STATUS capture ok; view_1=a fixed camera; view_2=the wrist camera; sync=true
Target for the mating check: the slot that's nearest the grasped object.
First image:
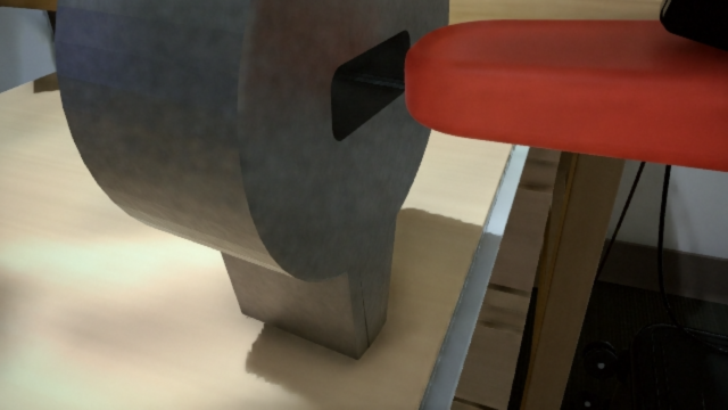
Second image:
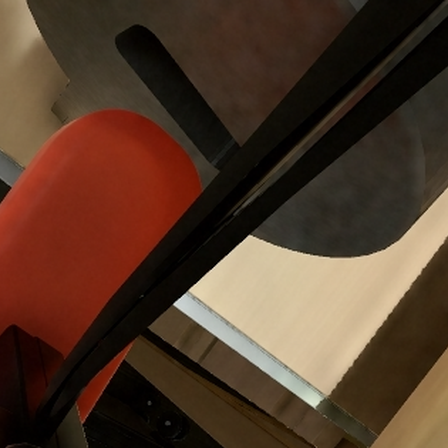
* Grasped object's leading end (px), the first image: x=411, y=70
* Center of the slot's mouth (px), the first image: x=375, y=81
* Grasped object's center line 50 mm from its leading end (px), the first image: x=656, y=84
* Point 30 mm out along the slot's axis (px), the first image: x=496, y=102
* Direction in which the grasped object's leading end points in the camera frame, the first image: [-0.93, -0.14, 0.35]
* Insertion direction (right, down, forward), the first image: [-0.88, -0.24, 0.40]
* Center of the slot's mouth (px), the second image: x=185, y=107
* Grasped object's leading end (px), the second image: x=158, y=137
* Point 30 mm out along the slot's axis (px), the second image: x=95, y=214
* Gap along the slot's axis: 10.5 mm
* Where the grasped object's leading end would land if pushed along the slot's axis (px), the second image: x=191, y=97
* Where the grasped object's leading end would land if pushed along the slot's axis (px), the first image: x=370, y=63

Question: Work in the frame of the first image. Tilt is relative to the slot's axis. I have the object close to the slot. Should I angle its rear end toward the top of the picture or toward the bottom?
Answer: Bottom

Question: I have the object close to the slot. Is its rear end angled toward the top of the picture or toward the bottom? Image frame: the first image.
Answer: Top

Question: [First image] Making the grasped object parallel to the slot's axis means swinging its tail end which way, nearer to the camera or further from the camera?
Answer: Nearer

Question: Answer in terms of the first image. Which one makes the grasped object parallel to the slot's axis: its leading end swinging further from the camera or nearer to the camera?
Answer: Further

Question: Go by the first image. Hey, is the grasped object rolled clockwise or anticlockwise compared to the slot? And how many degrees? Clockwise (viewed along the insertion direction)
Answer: Anticlockwise, 2.1°

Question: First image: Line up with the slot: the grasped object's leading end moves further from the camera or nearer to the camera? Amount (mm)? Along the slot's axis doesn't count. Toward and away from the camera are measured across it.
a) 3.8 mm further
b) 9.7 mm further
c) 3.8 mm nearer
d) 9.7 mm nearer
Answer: a

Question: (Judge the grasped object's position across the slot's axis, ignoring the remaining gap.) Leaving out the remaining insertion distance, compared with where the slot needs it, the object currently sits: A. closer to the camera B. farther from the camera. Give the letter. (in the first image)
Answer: A

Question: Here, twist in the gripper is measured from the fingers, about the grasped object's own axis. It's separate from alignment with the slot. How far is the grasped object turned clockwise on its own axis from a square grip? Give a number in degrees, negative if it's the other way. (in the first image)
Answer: -1.3
